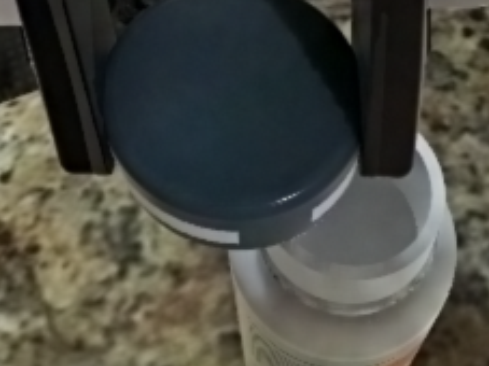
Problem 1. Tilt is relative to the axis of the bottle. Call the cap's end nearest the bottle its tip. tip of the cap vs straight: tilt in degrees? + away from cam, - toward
+4°
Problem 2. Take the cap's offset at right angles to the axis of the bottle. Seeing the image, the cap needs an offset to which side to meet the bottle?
The right
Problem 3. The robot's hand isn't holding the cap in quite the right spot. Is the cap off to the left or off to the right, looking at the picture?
It's off to the left.
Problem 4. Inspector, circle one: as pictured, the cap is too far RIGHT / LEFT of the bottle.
Left
